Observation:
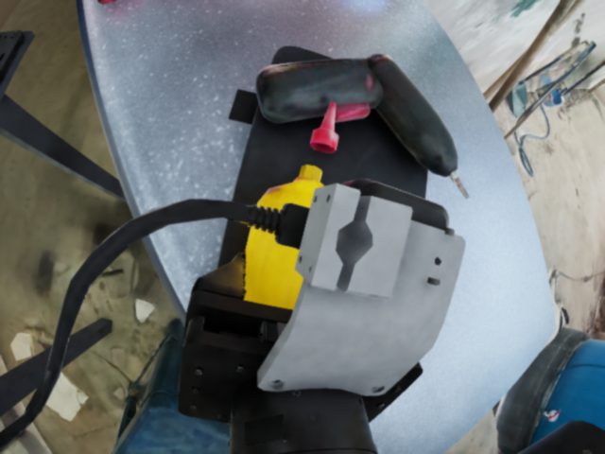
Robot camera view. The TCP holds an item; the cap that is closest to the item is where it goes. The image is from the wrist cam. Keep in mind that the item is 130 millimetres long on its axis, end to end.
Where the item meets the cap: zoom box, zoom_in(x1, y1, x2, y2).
zoom_in(260, 110, 380, 230)
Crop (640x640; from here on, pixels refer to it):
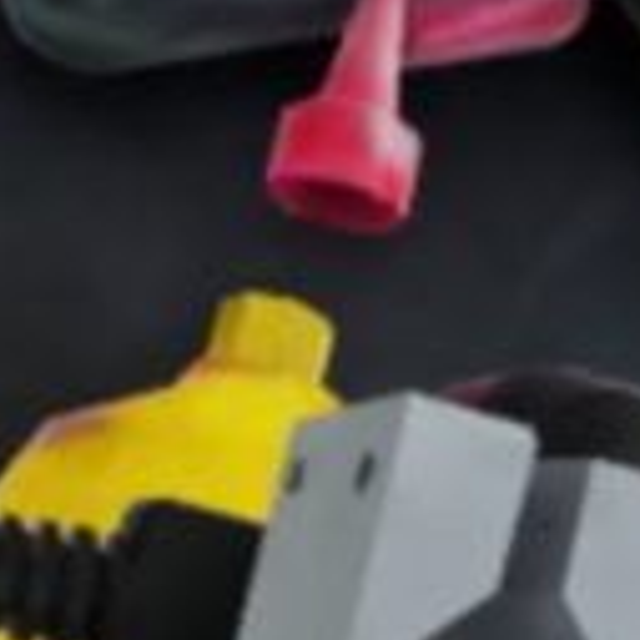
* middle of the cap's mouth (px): (334, 203)
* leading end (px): (276, 319)
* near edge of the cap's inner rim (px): (340, 183)
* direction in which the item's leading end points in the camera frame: [0.24, -0.95, 0.20]
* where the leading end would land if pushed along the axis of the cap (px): (312, 186)
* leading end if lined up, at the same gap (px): (300, 333)
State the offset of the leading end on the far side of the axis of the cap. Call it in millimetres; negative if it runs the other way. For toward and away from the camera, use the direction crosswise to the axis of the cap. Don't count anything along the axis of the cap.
-4.1
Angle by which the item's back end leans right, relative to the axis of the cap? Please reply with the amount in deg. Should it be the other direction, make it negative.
1
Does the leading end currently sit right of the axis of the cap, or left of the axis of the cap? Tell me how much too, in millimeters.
left, 3.4 mm
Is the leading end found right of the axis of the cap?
no
